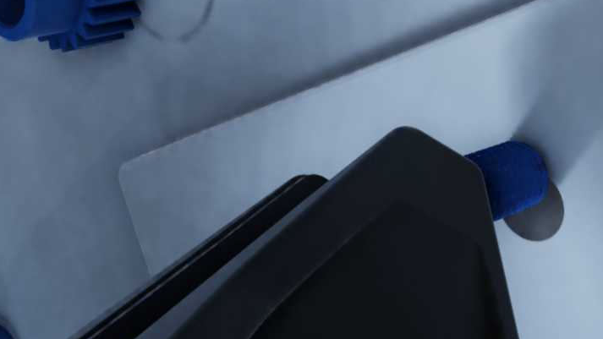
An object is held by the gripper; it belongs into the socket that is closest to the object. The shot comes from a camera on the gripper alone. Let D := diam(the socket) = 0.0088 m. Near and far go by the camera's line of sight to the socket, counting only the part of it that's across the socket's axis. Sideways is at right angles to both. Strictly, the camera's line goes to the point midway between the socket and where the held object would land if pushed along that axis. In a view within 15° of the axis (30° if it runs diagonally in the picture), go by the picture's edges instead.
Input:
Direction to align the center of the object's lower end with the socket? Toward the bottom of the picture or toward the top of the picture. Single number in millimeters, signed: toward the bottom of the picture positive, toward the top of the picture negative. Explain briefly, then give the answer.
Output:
Leading end at (519, 173), socket at (529, 205)
Gap along the axis ≈ 1.9 mm
Pushed straight in, it lands at (527, 169)
Its miss has a component of 32.4 px toward the top of the picture
Scale that way ≈ 8.35 px/mm
Offset = 32.4 / 8.35 = 3.9 mm
So: 3.9
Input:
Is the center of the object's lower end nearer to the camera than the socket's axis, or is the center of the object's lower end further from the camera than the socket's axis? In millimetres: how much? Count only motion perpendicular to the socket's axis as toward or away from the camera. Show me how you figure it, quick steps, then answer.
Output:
Leading end at (519, 173), socket at (529, 205)
Gap along the axis ≈ 1.9 mm
Pushed straight in, it lands at (527, 169)
Its miss has a component of 14.0 px nearer to the camera
Scale that way ≈ 6.8 px/mm
Offset = 14.0 / 6.8 = 2.1 mm
So: 2.1 mm nearer
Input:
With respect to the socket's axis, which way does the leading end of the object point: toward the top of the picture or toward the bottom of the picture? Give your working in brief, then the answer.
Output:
Leading end at (519, 173)
10 mm back along its center line: (472, 190)
If it were straight, that would be at (474, 195)
The difference has a component of 4.7 px toward the top of the picture
At about 8.89 px/mm, that's 4.7 / 8.89 = 0.5 mm
Its tail end leans asin(0.5 / 10) = 3° that way, so its leading end points toward the bottom of the picture
So: down
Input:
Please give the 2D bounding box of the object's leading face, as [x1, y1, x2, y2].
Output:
[490, 139, 549, 207]
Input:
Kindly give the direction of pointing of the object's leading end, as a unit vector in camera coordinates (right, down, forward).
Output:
[0.65, -0.11, 0.75]
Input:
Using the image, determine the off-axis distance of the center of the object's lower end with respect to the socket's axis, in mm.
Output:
4.4
